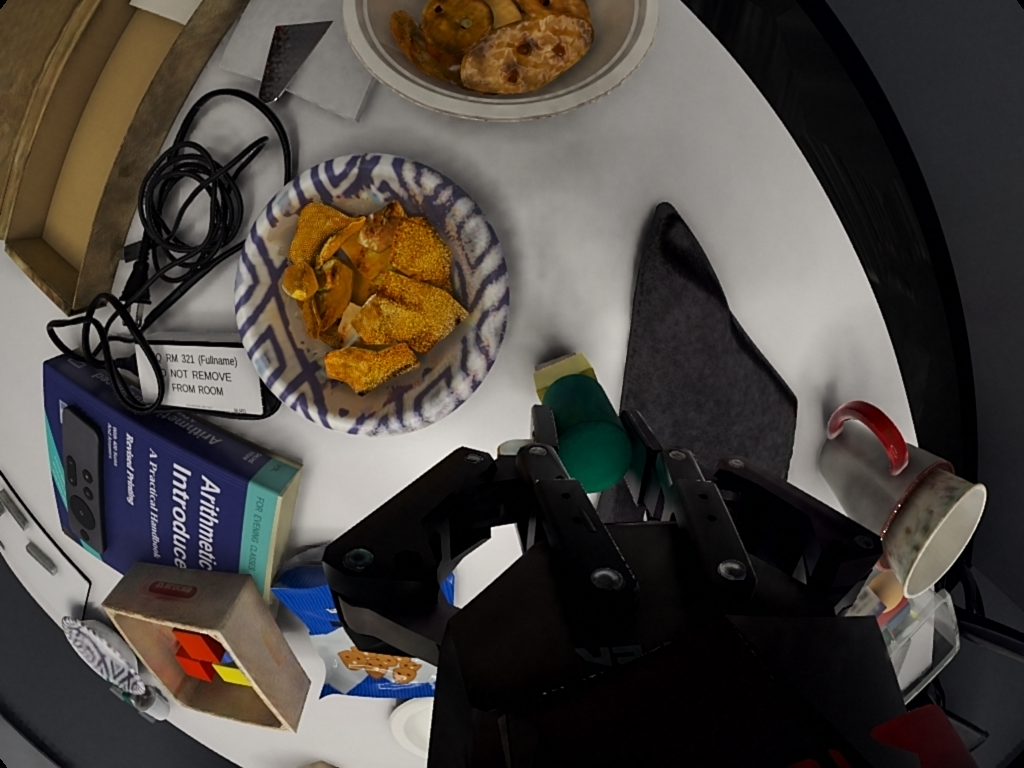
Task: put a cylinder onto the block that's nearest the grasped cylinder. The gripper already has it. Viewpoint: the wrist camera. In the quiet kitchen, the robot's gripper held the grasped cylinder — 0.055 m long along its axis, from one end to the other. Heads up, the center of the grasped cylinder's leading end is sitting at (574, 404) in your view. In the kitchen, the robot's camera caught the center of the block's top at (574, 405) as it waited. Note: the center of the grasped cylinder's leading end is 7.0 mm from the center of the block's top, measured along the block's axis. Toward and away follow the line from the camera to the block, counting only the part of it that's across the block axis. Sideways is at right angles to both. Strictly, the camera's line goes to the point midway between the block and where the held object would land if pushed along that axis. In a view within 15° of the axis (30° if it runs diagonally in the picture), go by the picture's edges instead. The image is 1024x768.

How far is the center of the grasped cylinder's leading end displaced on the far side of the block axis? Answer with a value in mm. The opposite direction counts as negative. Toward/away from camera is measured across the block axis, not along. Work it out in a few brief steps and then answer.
Leading end at (574, 404), block at (574, 405)
Gap along the axis ≈ 7.0 mm
Pushed straight on, it lands at (571, 398)
Its miss has a component of 6.8 px to the near side
Scale that way ≈ 1.89 px/mm
Offset = 6.8 / 1.89 = 3.6 mm
Final answer: -3.6

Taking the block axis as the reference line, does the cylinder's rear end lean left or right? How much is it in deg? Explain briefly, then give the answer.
Leading end at (574, 404)
50 mm back along its center line: (590, 454)
If it were straight, that would be at (599, 452)
The difference has a component of 9.0 px left
At about 2.74 px/mm, that's 9.0 / 2.74 = 3.3 mm
Its rear end leans asin(3.3 / 50) = 4° that way, so its leading end points right
Final answer: 4° left

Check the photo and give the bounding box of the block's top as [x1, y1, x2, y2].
[535, 366, 611, 441]

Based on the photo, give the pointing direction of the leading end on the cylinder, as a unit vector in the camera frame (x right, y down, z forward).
[0.01, -0.33, 0.94]

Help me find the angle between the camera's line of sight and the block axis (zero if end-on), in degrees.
24

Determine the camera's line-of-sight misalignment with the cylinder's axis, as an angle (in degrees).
23

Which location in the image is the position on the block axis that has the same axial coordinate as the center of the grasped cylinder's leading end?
(577, 410)
